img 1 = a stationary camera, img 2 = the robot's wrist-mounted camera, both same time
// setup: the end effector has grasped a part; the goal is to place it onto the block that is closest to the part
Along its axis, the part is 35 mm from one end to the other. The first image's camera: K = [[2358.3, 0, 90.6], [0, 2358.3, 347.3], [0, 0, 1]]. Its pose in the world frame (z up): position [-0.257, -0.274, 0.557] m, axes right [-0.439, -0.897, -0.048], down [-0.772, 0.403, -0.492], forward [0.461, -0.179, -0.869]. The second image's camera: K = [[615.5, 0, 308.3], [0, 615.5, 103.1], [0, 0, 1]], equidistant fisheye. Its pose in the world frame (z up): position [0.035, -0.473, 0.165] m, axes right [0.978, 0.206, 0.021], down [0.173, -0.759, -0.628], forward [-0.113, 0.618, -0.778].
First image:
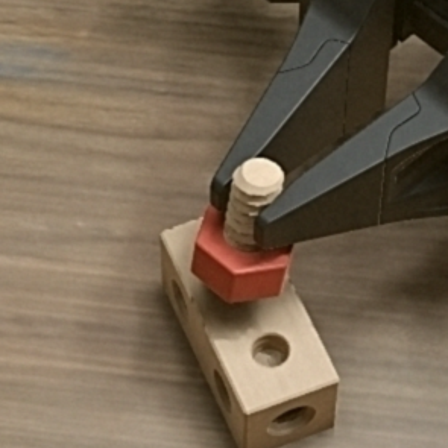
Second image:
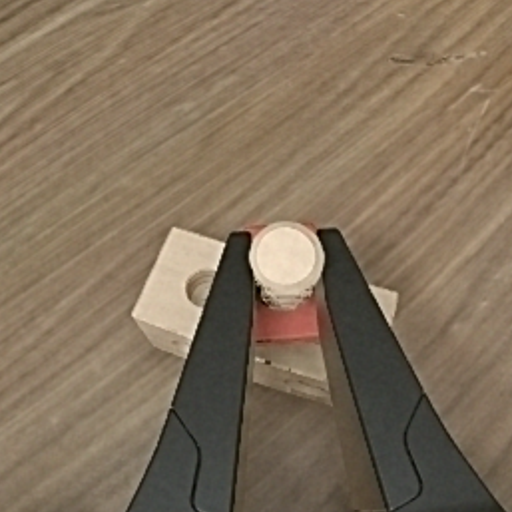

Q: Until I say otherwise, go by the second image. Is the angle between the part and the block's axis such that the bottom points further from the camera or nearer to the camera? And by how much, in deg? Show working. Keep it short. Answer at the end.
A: Bottom at [281, 291]
30 mm back along its center line: [286, 260]
If it were straight, that would be at [278, 228]
The difference has a component of 31.2 px nearer to the camera
At about 5.2 px/mm, that's 31.2 / 5.2 = 6.0 mm
Its rear end leans asin(6.0 / 30) = 12° that way, so its bottom points further from the camera
=> further, 12 degrees
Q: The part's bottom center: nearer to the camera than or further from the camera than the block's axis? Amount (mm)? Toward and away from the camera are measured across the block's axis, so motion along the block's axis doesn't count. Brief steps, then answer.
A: The second image: bottom at [281, 291], block at [265, 306]
The first image: bottom at [241, 265], block at [248, 303]
Let g be the gap along the axis, d the offset away from the second image's camera, and s the offset to the right in the second image
s ≈ 4.0 mm
In the second image it looks 2.9 mm out along the axis: 0.34 g + 0.94 d - 0.04 s = 2.9
In the first image it looks 9.8 mm out along the axis: 0.51 g - 0.63 d + 0.59 s = 9.8
Solving: g = 12.9 mm, d = -1.4 mm
=> nearer, 1.4 mm
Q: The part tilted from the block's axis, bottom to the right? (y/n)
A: no
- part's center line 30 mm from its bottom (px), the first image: [256, 186]
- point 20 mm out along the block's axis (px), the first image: [248, 263]
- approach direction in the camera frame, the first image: [0.05, 0.49, 0.87]
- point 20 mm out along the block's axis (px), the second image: [261, 273]
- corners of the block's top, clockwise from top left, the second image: [172, 223], [400, 291], [372, 394], [129, 315]
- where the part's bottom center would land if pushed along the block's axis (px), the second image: [282, 310]
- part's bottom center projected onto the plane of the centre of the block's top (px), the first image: [240, 291]
